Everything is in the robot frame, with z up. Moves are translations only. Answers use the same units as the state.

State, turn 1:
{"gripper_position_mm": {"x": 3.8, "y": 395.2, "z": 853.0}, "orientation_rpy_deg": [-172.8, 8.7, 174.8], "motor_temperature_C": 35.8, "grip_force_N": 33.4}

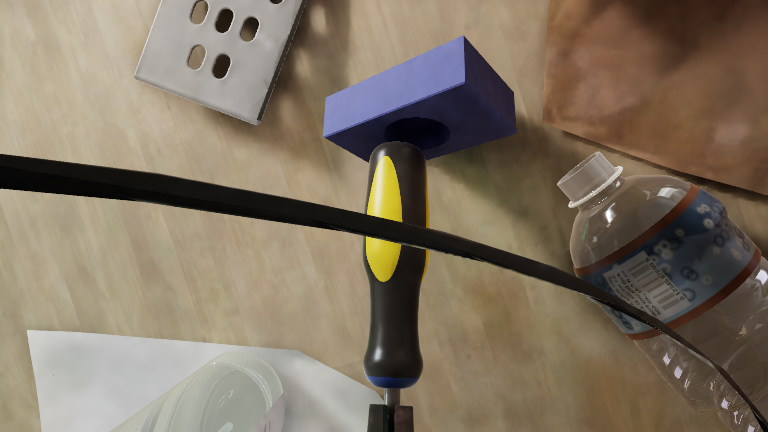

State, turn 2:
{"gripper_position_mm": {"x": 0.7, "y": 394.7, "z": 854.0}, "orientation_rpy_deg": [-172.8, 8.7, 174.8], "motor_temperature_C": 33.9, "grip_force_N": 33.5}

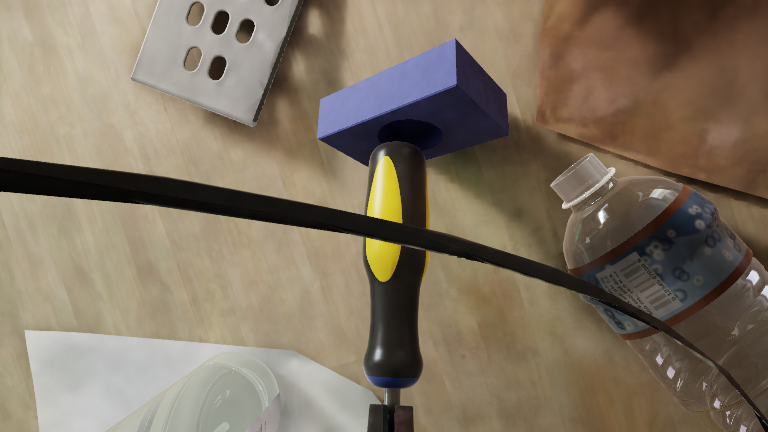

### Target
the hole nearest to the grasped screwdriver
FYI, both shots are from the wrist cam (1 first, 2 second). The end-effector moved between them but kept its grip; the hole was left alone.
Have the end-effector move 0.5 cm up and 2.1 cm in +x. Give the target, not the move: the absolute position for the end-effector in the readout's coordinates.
{"x": 21.7, "y": 394.7, "z": 859.0}
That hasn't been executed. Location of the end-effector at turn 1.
{"x": 3.8, "y": 395.2, "z": 853.0}
